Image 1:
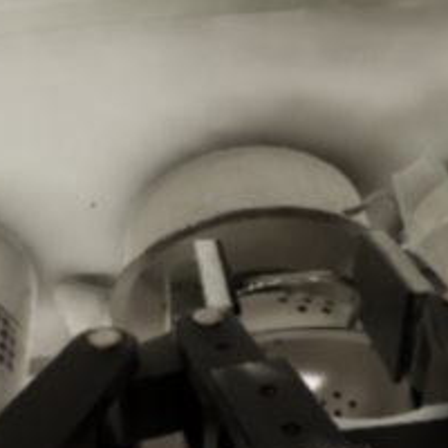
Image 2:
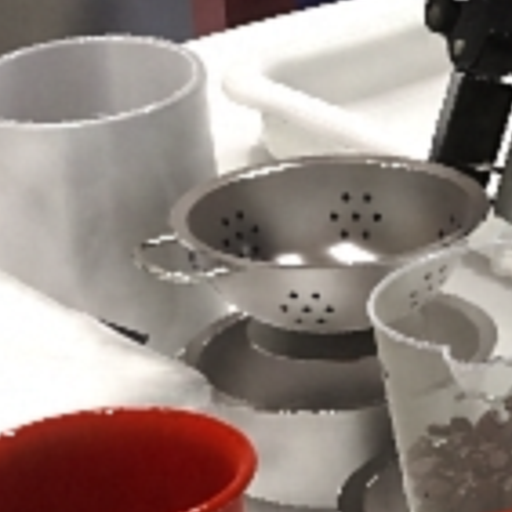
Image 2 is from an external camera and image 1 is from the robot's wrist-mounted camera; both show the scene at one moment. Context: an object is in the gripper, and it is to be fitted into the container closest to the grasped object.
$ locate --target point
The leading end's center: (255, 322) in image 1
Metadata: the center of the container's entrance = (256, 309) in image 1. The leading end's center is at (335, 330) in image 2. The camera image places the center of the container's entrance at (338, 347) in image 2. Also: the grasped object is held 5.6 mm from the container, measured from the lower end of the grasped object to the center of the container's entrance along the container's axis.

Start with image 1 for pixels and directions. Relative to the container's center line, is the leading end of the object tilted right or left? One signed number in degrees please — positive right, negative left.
-1
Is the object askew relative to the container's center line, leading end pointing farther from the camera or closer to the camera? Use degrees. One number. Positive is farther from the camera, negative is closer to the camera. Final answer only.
3
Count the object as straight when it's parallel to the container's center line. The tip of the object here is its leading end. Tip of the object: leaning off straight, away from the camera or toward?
Away
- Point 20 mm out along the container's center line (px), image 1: (263, 359)
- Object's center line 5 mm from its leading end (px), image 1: (257, 334)
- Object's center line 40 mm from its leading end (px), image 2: (328, 210)
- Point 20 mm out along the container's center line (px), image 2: (332, 288)
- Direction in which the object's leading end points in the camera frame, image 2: [0.07, 0.91, 0.40]
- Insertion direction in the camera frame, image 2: [0.12, 0.90, 0.42]
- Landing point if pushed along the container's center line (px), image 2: (337, 346)
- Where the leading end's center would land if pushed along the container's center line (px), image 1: (254, 309)
